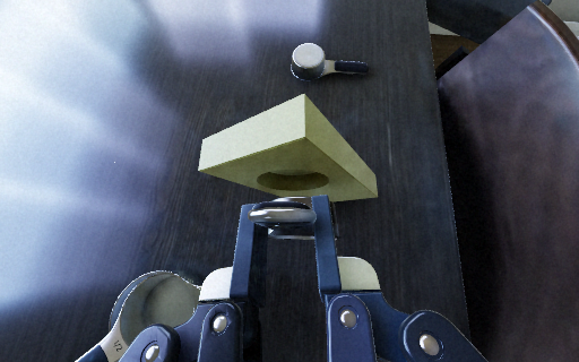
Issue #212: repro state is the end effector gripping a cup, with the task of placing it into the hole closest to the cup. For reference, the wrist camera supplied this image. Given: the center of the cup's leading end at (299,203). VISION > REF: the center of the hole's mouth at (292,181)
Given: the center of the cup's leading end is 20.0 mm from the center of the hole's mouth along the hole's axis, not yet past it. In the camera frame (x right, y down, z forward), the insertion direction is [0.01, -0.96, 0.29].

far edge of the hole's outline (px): (293,190)
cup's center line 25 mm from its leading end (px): (299,234)
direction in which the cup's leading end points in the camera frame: [0.02, -0.95, 0.31]

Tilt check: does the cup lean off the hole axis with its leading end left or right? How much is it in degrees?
right, 0.4 degrees

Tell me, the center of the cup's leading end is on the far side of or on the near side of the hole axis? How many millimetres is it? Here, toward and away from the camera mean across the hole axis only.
Hard to tell from this view: somewhere between 11.0 mm to the near side and 4.0 mm to the far side. A closer look or another angle would help.
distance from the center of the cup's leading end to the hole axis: 6.6 mm
